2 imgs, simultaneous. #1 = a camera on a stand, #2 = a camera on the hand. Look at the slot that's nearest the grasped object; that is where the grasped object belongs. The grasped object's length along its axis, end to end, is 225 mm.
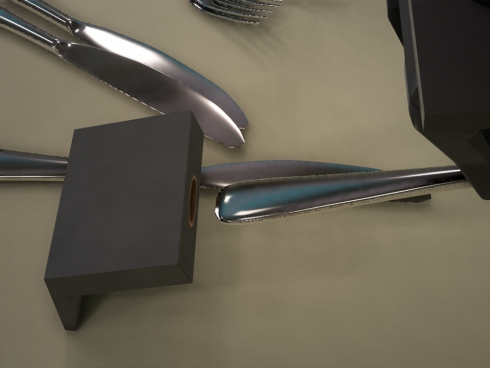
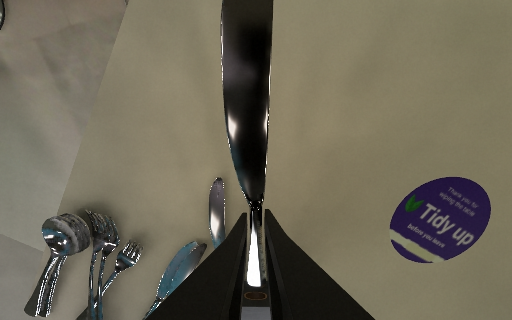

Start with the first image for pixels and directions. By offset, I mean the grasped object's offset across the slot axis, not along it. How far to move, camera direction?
3.3 mm toward the camera.
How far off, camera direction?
3.3 mm too far from the camera.
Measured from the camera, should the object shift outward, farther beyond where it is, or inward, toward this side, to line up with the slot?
Inward
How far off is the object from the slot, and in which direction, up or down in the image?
3.0 mm down
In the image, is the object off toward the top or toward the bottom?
Bottom
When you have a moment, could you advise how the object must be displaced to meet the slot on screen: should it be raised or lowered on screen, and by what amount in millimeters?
Raised, 3.0 mm
